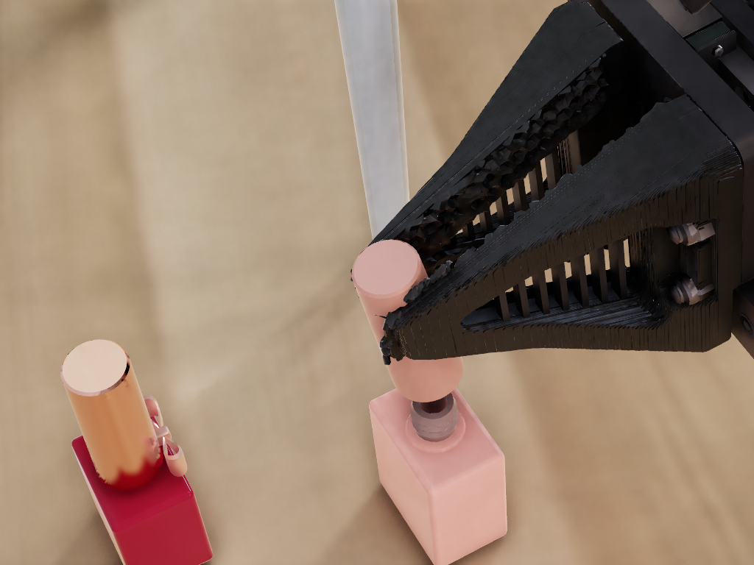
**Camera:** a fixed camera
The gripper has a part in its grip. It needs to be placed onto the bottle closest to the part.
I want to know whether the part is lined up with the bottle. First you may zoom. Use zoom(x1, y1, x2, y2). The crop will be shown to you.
zoom(320, 270, 550, 500)
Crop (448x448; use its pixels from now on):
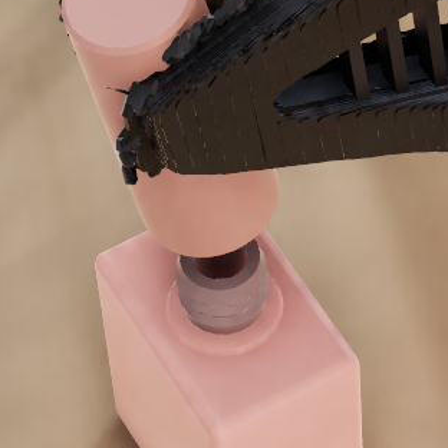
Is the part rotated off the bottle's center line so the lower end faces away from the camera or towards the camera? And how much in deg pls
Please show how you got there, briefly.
If it were straight, the part would be seen about 36° from end-on
It's seen about 33° from end-on
Its top leans 36 - 33 = 3° towards the camera, so its lower end points away from the camera
So: 3° away
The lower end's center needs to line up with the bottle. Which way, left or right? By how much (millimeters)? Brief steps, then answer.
Lower end at (209, 195), bottle at (219, 256)
Gap along the axis ≈ 10.4 mm
Pushed straight on, it lands at (213, 244)
Its miss has a component of 4.8 px left
Scale that way ≈ 8.1 px/mm
Offset = 4.8 / 8.1 = 0.6 mm
So: 0.6 mm right
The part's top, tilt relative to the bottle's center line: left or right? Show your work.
Lower end at (209, 195)
30 mm back along its center line: (154, 62)
If it were straight, that would be at (194, 42)
The difference has a component of 41.4 px left
At about 8.79 px/mm, that's 41.4 / 8.79 = 4.7 mm
Its top leans asin(4.7 / 30) = 9° that way, so its lower end points right
So: left
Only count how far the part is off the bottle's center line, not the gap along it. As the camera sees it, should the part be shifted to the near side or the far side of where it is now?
the near side
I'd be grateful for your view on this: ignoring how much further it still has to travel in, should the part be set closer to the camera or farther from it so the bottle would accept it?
closer
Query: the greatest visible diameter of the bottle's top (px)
83
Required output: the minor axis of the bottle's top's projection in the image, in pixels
68
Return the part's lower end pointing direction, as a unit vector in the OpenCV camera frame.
[0.23, 0.55, 0.80]
